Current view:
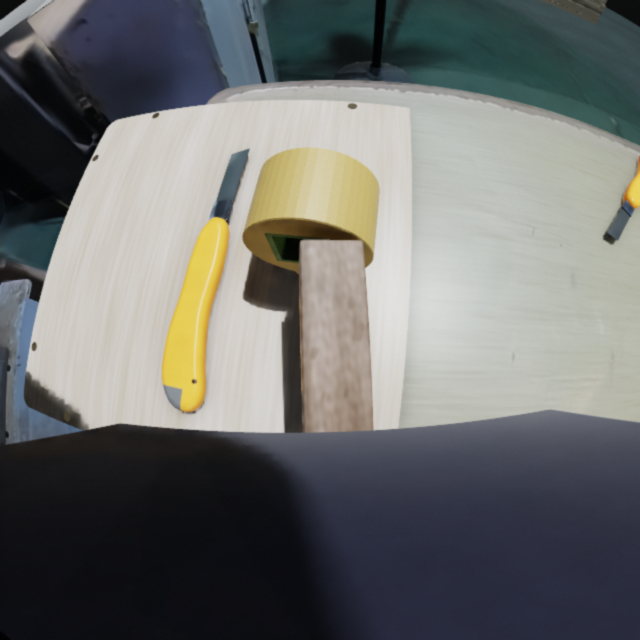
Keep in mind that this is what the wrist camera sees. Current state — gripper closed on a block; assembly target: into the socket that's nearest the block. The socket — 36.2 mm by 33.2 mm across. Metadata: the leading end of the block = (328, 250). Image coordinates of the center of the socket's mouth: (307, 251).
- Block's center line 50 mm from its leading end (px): (332, 346)

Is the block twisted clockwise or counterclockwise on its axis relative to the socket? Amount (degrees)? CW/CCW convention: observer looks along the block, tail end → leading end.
Clockwise, 8 deg

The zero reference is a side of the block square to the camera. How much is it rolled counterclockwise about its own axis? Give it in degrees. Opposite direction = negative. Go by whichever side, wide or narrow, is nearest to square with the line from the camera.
-7

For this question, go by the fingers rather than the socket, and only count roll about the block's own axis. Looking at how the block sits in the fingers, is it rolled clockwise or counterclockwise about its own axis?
Clockwise
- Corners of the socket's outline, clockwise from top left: (271, 236), (337, 242), (338, 265), (281, 259)
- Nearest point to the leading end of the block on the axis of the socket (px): (305, 260)
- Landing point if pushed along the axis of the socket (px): (330, 240)

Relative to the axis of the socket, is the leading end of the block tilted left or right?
Left

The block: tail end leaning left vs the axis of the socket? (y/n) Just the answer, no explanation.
No

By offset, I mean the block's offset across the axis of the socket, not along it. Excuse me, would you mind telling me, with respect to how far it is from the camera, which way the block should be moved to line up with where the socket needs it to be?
Farther from the camera

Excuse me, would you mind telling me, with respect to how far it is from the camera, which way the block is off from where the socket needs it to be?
Too near the camera
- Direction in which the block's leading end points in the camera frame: [-0.03, -0.98, 0.19]
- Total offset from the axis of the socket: 23.0 mm
